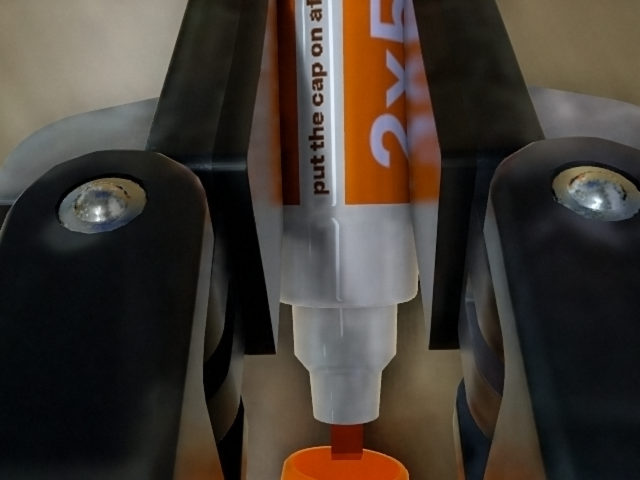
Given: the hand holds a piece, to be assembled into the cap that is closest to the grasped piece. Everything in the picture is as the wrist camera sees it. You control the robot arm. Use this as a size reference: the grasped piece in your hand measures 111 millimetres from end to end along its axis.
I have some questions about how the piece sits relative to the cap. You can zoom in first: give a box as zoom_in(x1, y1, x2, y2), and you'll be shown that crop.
zoom_in(230, 140, 570, 480)
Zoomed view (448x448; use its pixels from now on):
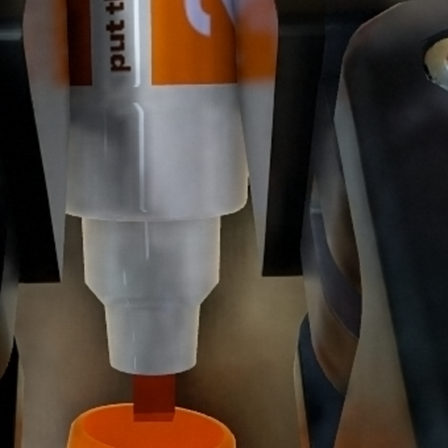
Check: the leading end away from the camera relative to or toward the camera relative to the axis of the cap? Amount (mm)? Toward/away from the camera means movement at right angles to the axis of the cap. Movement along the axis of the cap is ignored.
5 mm toward
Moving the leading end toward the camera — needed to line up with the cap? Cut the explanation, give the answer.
no
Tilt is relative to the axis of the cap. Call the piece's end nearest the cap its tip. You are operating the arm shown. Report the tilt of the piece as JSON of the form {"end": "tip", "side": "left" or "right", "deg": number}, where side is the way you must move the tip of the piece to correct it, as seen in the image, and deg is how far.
{"end": "tip", "side": "left", "deg": 5}
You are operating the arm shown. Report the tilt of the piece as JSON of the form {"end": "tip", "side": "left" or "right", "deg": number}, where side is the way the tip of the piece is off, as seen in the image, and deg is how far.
{"end": "tip", "side": "right", "deg": 5}
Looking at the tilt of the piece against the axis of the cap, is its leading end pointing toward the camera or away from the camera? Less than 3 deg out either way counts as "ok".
ok
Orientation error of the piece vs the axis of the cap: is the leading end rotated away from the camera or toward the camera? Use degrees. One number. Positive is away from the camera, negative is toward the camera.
1
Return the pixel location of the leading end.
(153, 427)
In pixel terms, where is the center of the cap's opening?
(153, 428)
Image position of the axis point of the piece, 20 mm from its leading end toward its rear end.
(150, 195)
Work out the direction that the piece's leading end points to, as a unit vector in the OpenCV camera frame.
[0.02, 1.00, 0.06]
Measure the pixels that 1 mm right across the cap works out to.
11.0
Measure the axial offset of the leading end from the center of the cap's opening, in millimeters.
2
